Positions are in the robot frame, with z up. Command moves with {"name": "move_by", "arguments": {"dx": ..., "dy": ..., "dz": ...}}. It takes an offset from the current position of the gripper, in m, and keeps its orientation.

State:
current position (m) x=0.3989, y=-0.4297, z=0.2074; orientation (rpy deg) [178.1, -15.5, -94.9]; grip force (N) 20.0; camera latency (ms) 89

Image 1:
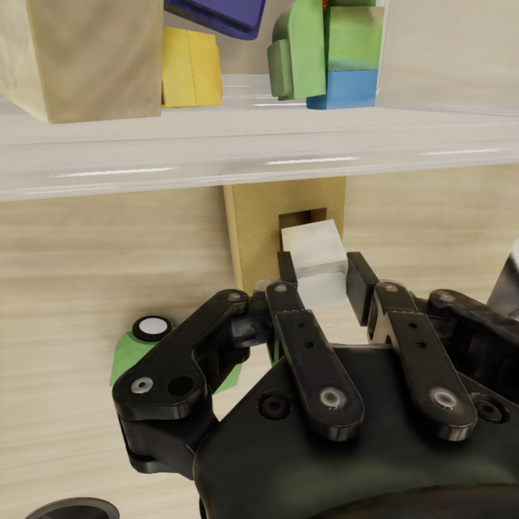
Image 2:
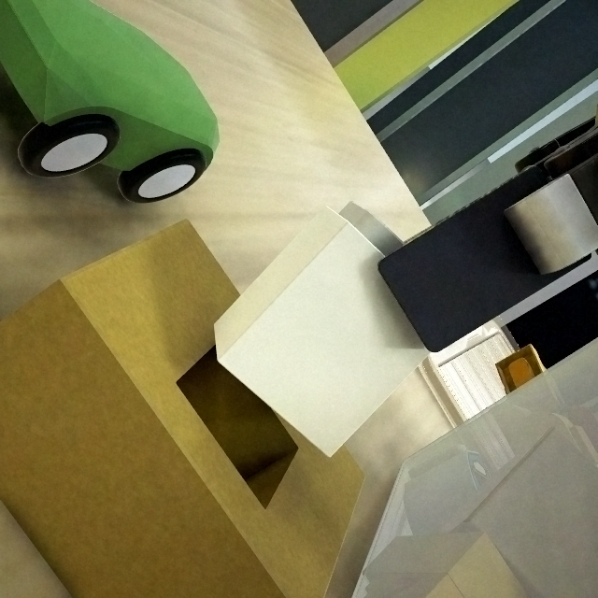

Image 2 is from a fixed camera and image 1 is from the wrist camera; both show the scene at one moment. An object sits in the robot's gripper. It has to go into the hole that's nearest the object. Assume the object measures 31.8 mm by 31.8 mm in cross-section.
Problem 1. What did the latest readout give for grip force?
20.0 N
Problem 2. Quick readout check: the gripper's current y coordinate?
-0.4297
